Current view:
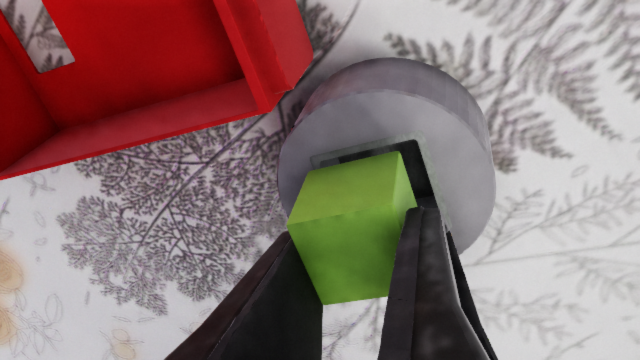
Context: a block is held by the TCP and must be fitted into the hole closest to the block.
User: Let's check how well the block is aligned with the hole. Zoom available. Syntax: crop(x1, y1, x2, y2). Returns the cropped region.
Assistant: crop(180, 60, 480, 360)
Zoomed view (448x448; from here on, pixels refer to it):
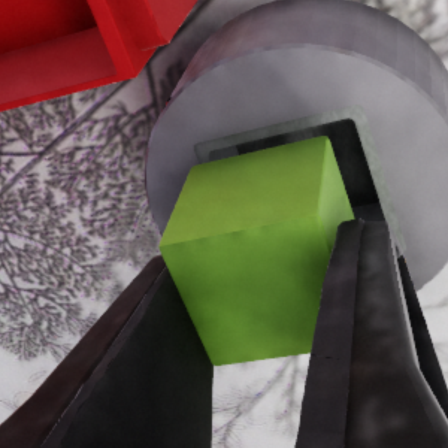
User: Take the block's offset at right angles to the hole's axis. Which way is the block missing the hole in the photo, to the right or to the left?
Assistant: It's missing it to the left.
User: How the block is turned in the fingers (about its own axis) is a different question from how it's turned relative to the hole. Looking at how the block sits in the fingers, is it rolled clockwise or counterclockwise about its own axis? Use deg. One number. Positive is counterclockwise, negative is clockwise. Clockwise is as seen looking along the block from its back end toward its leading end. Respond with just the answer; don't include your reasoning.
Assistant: 0.6
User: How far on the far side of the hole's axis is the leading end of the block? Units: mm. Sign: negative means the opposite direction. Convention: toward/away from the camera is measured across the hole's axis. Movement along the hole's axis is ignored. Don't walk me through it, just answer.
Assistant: 3
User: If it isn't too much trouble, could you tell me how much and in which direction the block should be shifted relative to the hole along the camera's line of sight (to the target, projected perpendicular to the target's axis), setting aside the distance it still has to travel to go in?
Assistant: 3 mm toward the camera
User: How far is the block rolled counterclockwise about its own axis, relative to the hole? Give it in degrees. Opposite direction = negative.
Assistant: -0.7
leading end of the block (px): (279, 208)
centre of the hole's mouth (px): (300, 198)
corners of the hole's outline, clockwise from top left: (206, 151), (353, 117), (393, 245), (255, 269)
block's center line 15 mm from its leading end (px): (268, 258)
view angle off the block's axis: 33.3°
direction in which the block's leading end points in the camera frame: [0.19, -0.51, 0.84]
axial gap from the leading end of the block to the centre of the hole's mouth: 1 mm
